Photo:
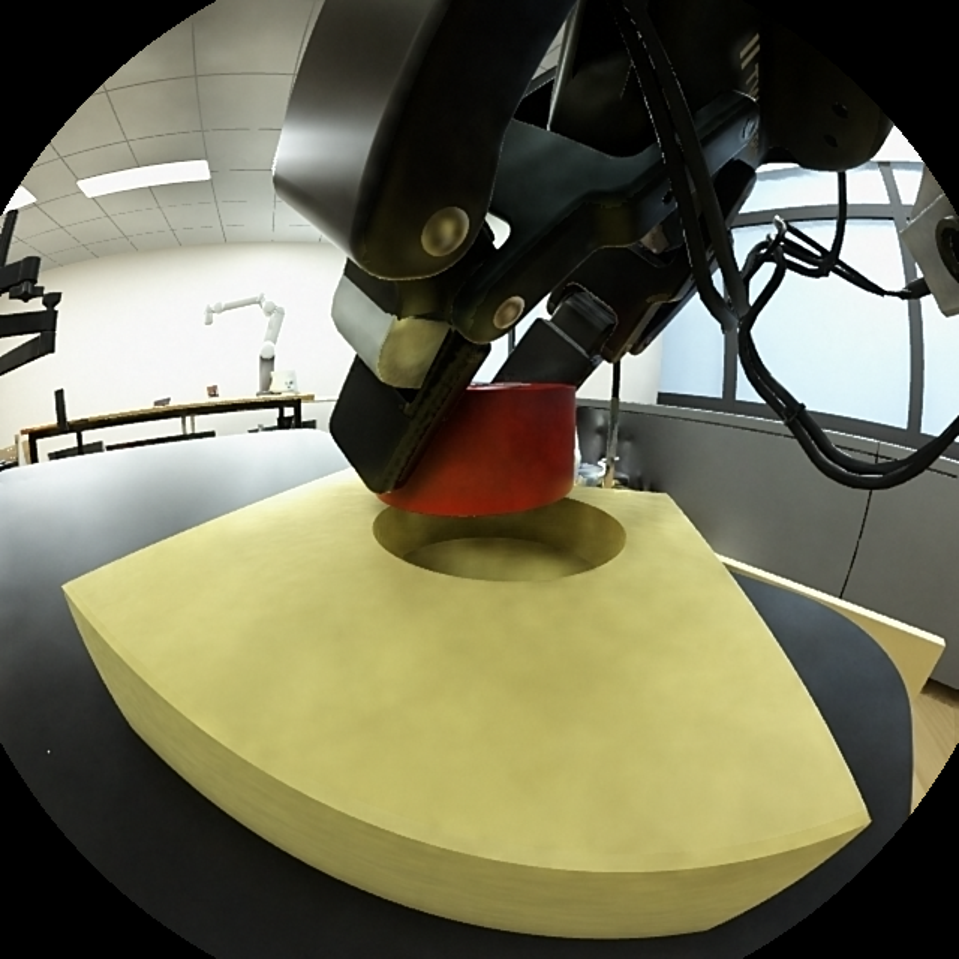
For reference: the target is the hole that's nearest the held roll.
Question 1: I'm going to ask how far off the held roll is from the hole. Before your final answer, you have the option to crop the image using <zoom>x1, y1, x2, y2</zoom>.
<zoom>260, 290, 670, 700</zoom>
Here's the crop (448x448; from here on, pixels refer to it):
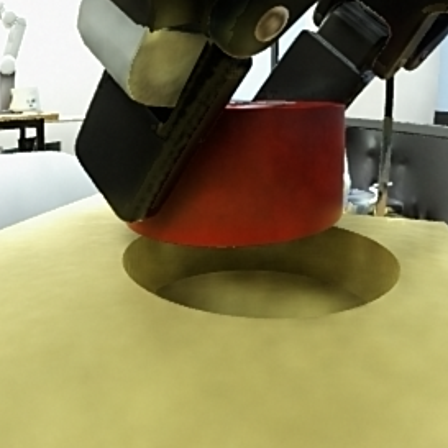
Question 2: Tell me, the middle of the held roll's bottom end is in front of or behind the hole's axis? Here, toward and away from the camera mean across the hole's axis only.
behind
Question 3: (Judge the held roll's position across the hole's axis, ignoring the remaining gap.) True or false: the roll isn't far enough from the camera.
False
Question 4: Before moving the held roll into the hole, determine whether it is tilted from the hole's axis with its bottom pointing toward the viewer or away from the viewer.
away
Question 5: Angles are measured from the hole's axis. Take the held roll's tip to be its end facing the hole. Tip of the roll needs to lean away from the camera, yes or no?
No
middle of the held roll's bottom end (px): (233, 208)
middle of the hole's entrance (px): (262, 251)
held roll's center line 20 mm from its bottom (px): (230, 123)
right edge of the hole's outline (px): (393, 254)
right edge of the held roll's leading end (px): (340, 206)
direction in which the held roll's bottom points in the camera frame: [0.03, 0.96, 0.27]
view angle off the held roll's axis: 74.1°
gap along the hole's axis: 3 mm
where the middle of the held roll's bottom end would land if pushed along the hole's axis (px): (232, 222)
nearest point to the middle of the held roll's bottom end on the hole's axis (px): (262, 234)
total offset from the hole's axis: 21 mm
